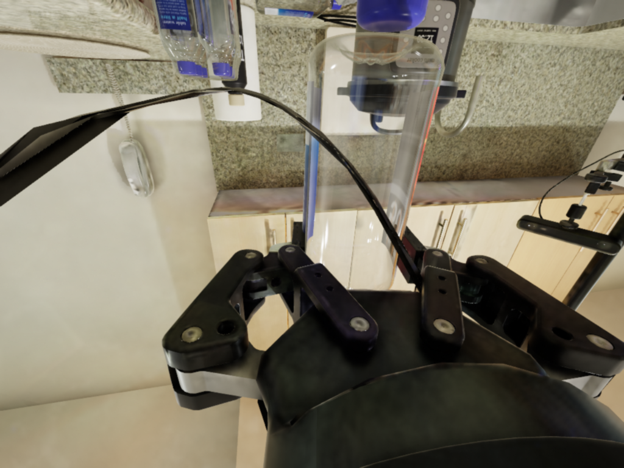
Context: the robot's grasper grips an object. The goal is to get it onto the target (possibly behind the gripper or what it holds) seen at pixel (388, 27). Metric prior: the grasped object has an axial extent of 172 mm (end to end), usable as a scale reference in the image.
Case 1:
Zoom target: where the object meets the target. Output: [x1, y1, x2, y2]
[280, 0, 530, 250]
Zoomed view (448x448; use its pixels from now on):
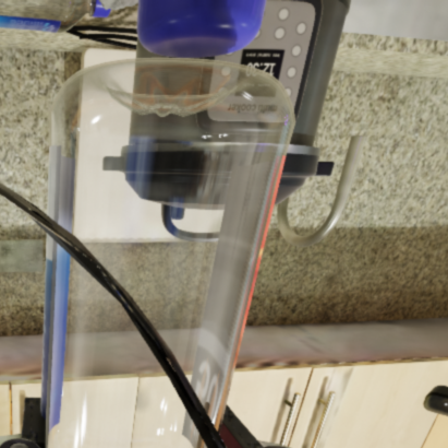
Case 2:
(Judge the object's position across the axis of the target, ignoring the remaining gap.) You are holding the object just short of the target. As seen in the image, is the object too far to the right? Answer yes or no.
No
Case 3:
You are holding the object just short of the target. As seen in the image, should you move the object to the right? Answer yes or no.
Yes
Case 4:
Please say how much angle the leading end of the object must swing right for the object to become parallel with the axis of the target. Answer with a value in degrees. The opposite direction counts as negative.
-1.0
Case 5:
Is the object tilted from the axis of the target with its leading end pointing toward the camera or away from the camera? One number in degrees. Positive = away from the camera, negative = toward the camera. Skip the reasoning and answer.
+2.6
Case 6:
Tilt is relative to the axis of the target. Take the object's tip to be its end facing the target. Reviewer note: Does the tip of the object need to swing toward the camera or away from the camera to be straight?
The tip needs to swing 2.6° toward the camera.
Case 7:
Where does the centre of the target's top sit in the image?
[194, 48]
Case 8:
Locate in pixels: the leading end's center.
[169, 80]
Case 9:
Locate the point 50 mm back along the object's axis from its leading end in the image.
[144, 273]
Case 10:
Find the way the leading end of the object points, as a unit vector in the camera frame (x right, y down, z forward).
[0.05, -0.89, -0.45]
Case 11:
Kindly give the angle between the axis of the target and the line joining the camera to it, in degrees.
79.5 degrees
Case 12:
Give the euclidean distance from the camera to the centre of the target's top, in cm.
15.5 cm
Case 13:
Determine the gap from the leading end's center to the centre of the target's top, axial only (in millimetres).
6.4 mm
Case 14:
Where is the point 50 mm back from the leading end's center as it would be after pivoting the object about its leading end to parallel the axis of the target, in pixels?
[147, 272]
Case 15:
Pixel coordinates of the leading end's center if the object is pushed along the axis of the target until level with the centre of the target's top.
[172, 49]
